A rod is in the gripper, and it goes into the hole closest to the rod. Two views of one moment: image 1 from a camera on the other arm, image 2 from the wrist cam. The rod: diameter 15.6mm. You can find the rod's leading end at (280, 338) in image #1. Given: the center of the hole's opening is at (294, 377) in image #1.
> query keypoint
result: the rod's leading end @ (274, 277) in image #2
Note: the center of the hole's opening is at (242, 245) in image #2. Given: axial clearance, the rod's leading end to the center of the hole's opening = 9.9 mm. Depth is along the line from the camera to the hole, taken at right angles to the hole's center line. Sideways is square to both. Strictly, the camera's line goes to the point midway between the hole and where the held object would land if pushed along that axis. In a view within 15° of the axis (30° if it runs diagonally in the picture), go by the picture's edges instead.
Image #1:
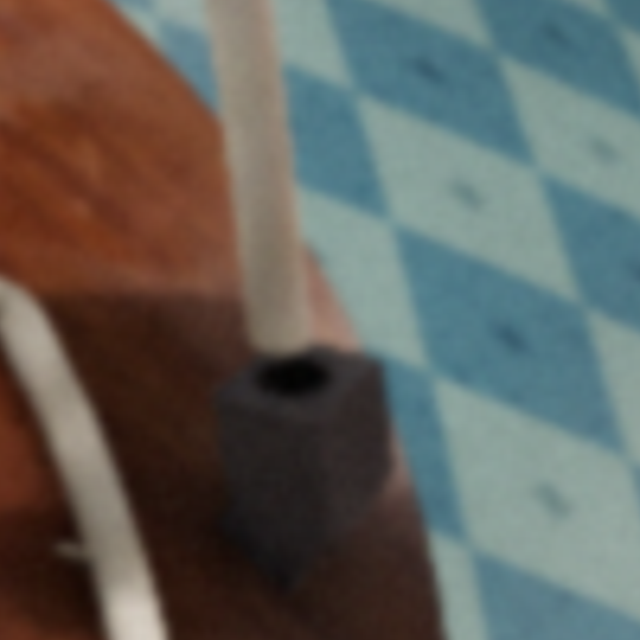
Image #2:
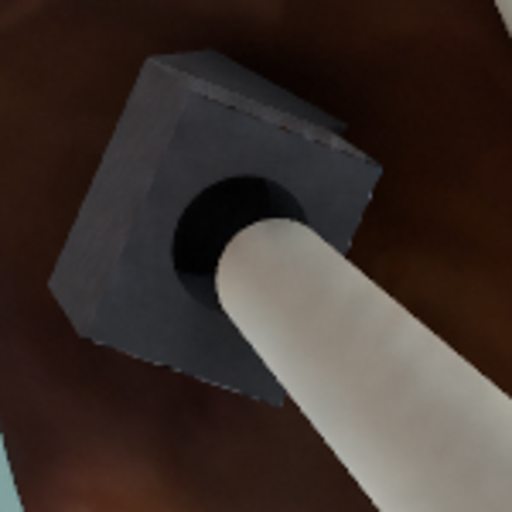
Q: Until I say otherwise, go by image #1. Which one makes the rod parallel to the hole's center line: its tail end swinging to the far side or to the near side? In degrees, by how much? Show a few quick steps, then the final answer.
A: If it were straight, the rod would be seen about 62° from end-on
It's seen about 58° from end-on
Its tail end leans 62 - 58 = 4° to the near side, so its leading end points to the far side
Answer: 4 degrees to the far side

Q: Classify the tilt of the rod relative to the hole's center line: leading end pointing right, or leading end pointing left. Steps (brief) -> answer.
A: Leading end at (280, 338)
50 mm back along its center line: (260, 161)
If it were straight, that would be at (246, 155)
The difference has a component of 12.7 px right
At about 4.14 px/mm, that's 12.7 / 4.14 = 3.1 mm
Its tail end leans asin(3.1 / 50) = 4° that way, so its leading end points left
Answer: left

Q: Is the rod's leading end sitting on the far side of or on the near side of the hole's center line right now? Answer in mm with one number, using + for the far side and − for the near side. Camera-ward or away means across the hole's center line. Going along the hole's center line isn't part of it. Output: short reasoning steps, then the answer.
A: Image #1: leading end at (280, 338), hole at (294, 377)
Image #2: leading end at (274, 277), hole at (242, 245)
Let g be the gap along the axis, d the offset away from image #1's camera, and s the offset to the right in image #1
s ≈ -1.8 mm
In image #1 it looks 9.9 mm out along the axis: 0.87 g + 0.49 d = 9.9
In image #2 it looks 6.1 mm out along the axis: 0.3 g + 0.78 d - 0.54 s = 6.1
Solving: g = 9.8 mm, d = 2.8 mm
Answer: 2.8
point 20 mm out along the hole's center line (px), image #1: (282, 306)
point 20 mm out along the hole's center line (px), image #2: (275, 277)
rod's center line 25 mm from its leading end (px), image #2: (306, 310)
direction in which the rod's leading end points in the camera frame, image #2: [-0.28, 0.00, 0.96]
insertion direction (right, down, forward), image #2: [-0.35, -0.06, 0.93]
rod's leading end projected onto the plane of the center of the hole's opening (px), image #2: (258, 261)
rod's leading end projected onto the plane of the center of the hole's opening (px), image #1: (286, 372)

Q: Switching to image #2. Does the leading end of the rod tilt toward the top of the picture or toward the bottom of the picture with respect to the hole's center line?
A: down

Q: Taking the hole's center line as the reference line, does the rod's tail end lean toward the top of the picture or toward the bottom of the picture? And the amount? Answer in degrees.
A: 4 degrees up
